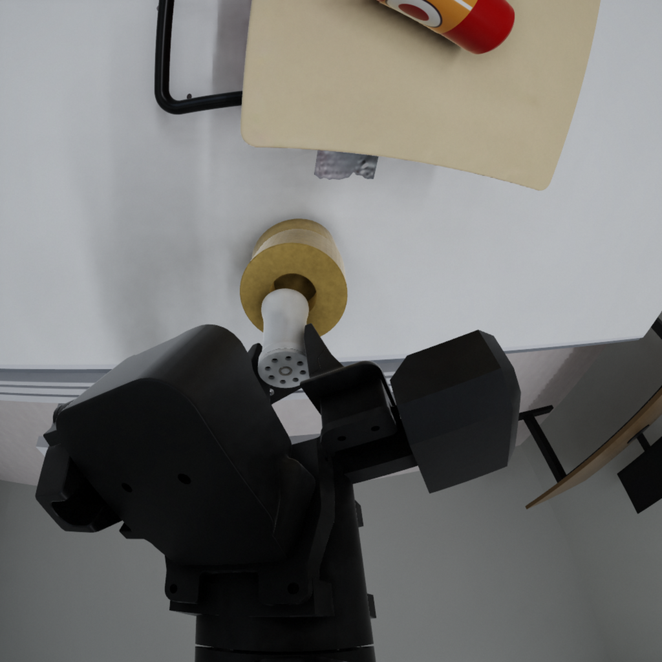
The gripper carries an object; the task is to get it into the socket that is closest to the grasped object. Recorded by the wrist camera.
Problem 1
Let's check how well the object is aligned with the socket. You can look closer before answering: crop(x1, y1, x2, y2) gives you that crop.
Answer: crop(200, 250, 340, 390)
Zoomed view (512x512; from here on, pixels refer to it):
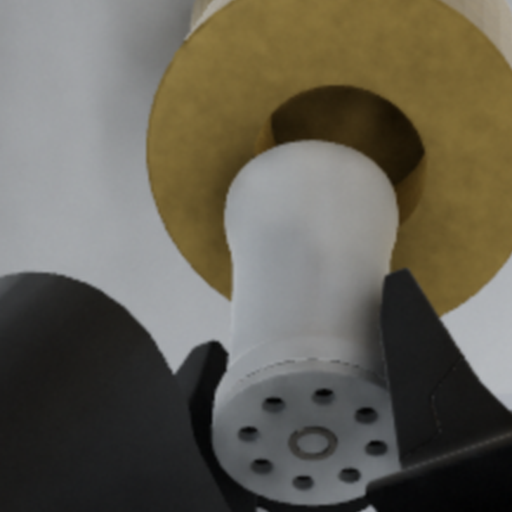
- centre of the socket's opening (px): (339, 167)
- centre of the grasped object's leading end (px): (311, 206)
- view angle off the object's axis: 38 deg
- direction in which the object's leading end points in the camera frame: [-0.10, -0.66, 0.74]
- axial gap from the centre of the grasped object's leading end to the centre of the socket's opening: 3.7 mm
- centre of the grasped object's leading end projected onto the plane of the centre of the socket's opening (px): (313, 197)

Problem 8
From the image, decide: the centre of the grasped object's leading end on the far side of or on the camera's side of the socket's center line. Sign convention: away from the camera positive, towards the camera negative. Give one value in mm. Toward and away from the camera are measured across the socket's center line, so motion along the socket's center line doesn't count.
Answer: 6.9

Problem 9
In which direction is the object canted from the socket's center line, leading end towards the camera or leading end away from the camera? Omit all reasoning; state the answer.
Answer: towards

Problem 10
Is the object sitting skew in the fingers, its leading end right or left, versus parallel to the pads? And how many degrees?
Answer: 0 deg

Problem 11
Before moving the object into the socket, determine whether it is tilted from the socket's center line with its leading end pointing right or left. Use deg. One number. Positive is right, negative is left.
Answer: -9
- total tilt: 14 deg
